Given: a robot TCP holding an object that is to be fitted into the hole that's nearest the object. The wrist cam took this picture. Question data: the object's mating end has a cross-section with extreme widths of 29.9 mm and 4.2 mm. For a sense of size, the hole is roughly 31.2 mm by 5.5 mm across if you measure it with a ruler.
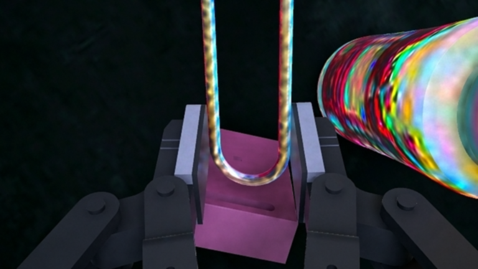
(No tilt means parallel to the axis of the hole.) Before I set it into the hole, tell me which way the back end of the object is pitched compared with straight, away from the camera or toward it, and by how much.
Toward the camera by 3°
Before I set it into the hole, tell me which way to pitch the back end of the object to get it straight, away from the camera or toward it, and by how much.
Away from the camera by 3°
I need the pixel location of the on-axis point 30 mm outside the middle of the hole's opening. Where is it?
[253, 130]
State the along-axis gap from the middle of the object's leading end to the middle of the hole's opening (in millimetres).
9.7 mm
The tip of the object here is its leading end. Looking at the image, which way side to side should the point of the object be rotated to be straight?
Left
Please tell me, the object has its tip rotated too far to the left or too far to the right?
Too far to the right.
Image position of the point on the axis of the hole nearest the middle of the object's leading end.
[241, 178]
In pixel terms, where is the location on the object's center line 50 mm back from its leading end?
[244, 54]
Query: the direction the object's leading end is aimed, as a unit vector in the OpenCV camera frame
[0.05, 0.91, 0.41]
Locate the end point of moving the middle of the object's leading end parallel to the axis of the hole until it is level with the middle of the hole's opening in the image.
[244, 206]
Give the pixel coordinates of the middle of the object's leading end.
[250, 184]
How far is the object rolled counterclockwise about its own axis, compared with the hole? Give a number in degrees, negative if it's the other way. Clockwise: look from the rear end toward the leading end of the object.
-13
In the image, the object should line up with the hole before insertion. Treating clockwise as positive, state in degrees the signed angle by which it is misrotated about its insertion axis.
+13°
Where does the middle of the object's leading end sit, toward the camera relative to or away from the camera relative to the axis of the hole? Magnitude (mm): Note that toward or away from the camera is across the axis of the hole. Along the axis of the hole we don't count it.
toward, 2.8 mm
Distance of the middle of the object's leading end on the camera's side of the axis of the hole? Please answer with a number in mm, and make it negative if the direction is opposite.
2.8
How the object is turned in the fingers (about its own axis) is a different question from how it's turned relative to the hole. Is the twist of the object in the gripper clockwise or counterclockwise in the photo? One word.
clockwise
